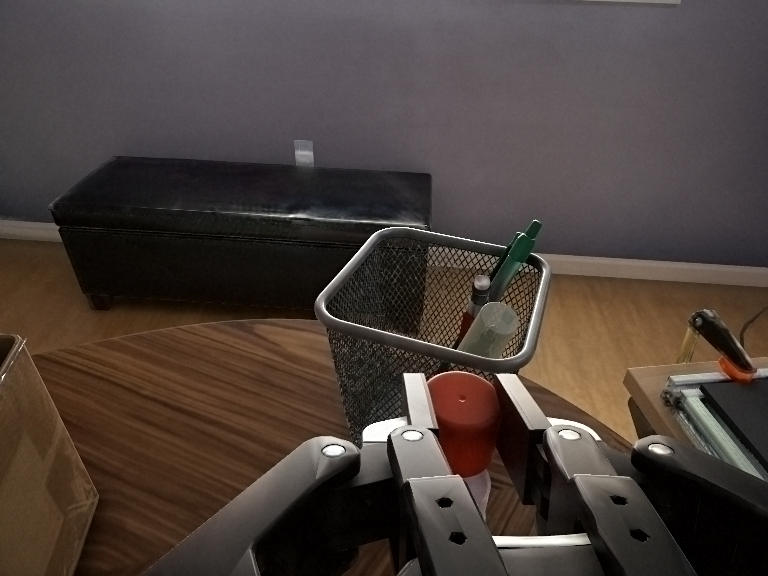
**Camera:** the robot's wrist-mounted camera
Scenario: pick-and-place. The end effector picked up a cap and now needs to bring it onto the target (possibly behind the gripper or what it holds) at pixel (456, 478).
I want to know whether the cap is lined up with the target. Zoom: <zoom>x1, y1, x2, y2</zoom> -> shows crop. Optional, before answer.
<zoom>350, 366, 560, 576</zoom>
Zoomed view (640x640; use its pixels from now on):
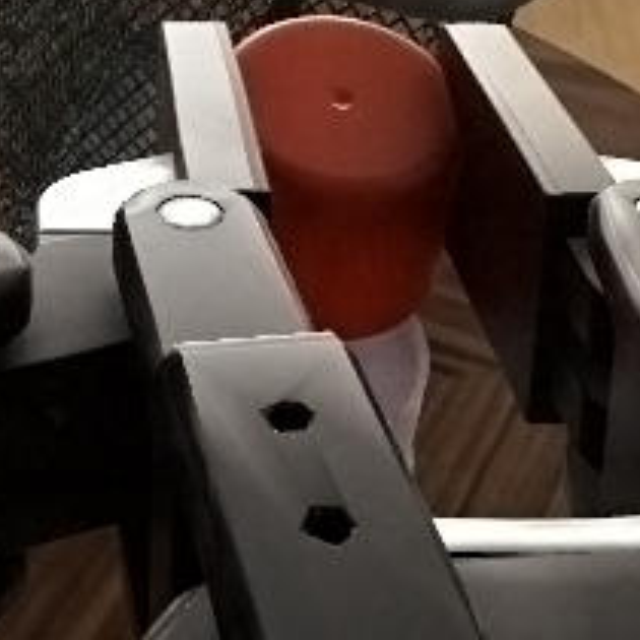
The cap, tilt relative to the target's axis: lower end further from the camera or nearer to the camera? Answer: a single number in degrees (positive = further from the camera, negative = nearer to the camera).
0
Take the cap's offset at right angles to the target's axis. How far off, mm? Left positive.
3 mm
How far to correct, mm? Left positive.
-3 mm
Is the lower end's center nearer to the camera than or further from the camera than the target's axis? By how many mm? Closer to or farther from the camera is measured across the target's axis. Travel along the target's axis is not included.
3 mm further
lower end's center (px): (317, 238)
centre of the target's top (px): (323, 344)
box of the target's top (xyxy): [218, 257, 429, 440]
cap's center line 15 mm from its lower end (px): (333, 143)
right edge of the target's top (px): (430, 370)
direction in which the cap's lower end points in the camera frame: [-0.04, 0.82, 0.56]
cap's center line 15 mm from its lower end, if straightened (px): (333, 143)
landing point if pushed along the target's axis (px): (304, 314)
